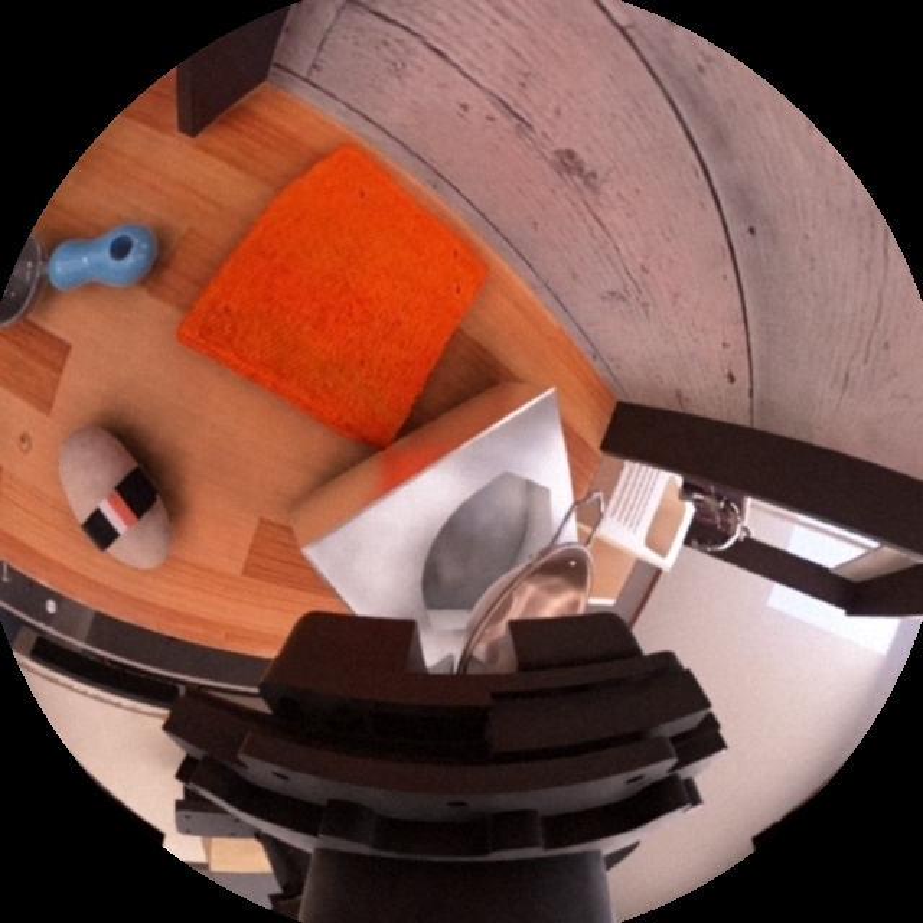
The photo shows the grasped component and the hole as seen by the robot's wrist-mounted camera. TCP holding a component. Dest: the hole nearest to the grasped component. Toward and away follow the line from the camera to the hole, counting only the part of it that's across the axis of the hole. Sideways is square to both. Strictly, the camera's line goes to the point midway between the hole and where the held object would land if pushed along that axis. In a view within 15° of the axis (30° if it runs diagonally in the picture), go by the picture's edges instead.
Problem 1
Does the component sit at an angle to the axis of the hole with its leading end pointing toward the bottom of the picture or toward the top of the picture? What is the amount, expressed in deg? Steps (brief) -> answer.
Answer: Leading end at (495, 609)
10 mm back along its center line: (508, 618)
If it were straight, that would be at (508, 619)
The difference has a component of 1.2 px toward the top of the picture
At about 1.86 px/mm, that's 1.2 / 1.86 = 0.6 mm
Its tail end leans asin(0.6 / 10) = 3° that way, so its leading end points toward the bottom of the picture
Final answer: Down, 3°

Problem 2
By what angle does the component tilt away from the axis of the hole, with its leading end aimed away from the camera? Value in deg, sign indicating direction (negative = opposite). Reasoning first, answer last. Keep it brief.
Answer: If it were straight, the component would be seen about 57° from end-on
It's seen about 59° from end-on
Its tail end leans 59 - 57 = 2° further from the camera, so its leading end points nearer to the camera
Final answer: -2

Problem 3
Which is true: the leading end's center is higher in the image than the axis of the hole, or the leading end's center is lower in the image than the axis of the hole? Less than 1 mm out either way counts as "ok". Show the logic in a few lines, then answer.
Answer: Leading end at (495, 609), hole at (495, 558)
Gap along the axis ≈ 3.8 mm
Pushed straight in, it lands at (491, 606)
Its miss has a component of 40.4 px toward the bottom of the picture
Scale that way ≈ 1.87 px/mm
Offset = 40.4 / 1.87 = 21.6 mm
Final answer: Lower

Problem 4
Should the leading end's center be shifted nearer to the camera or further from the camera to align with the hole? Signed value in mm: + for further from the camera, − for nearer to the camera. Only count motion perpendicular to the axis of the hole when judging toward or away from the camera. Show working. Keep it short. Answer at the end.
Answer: Leading end at (495, 609), hole at (495, 558)
Gap along the axis ≈ 3.8 mm
Pushed straight in, it lands at (491, 606)
Its miss has a component of 25.7 px further from the camera
Scale that way ≈ 1.08 px/mm
Offset = 25.7 / 1.08 = 23.8 mm
Final answer: -23.8

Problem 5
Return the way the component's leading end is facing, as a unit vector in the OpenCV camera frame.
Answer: [-0.63, -0.21, 0.75]

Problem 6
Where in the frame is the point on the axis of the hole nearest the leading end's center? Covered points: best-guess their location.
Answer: (500, 562)
